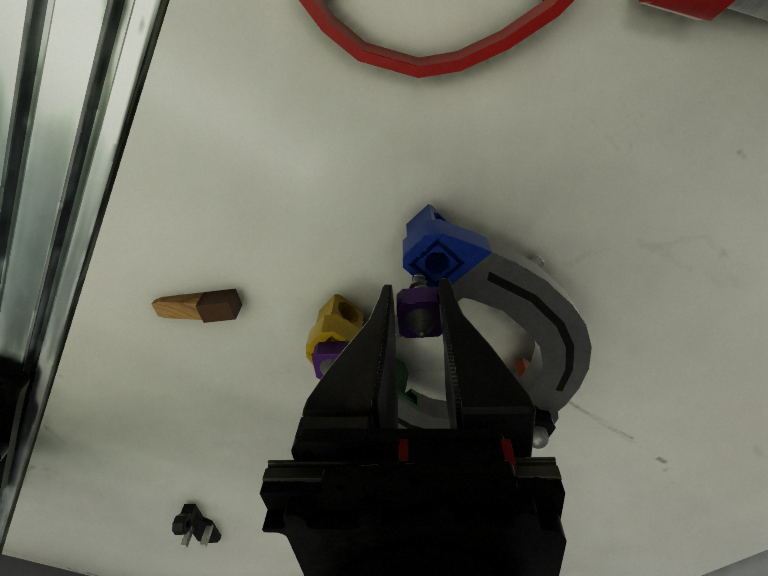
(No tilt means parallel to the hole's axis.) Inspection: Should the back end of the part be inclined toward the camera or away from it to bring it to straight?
The back end should be inclined 2.2° toward the camera.
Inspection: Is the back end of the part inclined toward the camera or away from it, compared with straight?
The back end is inclined 2.2° away from the camera.
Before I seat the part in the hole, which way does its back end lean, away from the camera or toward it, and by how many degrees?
Away from the camera, by 2.2 degrees.
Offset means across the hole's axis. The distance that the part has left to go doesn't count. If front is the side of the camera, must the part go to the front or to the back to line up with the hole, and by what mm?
To the front, 5 mm.
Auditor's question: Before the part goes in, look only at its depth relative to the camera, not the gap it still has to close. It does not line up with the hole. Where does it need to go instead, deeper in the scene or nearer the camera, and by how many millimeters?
Nearer the camera, 5 mm
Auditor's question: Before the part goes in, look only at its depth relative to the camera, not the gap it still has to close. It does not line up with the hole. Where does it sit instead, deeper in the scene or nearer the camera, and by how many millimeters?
Deeper in the scene, 5 mm
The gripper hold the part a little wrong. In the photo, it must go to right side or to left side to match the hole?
Right side
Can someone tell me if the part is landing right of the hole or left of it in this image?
It's landing left of it.
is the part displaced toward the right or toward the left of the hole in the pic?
toward the left
